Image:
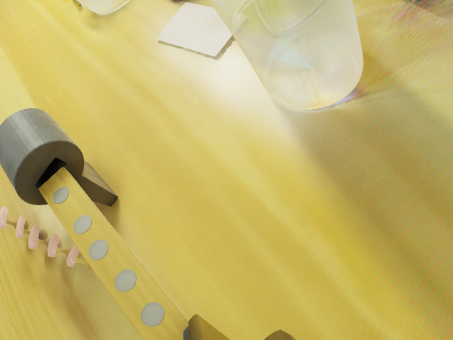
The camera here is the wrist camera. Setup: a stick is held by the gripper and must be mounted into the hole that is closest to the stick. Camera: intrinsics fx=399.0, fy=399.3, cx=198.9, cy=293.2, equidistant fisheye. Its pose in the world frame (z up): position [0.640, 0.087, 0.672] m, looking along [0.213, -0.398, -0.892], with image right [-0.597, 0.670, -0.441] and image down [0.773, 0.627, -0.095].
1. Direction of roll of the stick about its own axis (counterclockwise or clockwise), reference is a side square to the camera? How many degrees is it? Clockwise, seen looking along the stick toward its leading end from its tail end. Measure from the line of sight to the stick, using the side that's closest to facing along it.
7.6° counterclockwise
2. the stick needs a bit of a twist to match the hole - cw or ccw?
ccw
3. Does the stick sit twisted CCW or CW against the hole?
It sits twisted 16.2° CW.
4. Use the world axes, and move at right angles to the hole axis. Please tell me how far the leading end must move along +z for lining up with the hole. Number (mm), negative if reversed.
3
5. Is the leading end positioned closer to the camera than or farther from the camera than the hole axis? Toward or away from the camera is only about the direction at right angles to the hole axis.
farther
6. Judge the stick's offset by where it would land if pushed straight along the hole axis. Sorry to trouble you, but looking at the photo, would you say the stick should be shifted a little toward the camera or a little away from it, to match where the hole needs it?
toward
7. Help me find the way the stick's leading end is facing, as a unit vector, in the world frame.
[-0.09, -1.00, -0.03]
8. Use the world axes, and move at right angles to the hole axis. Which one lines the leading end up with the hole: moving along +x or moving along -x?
-x
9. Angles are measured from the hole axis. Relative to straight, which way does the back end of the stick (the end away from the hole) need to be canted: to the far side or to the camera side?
Far side
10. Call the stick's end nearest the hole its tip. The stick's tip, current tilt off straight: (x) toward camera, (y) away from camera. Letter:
y
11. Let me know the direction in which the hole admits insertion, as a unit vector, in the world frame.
[-0.10, -0.99, 0.00]
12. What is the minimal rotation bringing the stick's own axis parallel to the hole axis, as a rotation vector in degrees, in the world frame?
[-2, 0, -1]
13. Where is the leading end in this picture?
(54, 180)
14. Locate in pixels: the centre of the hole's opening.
(50, 174)
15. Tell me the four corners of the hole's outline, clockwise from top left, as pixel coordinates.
(54, 156), (67, 162), (46, 191), (34, 186)
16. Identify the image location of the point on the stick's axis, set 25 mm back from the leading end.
(72, 207)
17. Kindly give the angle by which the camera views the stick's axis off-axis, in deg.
40.4
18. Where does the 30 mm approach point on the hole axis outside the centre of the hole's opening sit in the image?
(74, 206)
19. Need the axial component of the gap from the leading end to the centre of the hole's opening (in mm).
2
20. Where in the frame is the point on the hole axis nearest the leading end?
(52, 176)
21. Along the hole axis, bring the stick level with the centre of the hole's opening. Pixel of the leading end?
(52, 178)
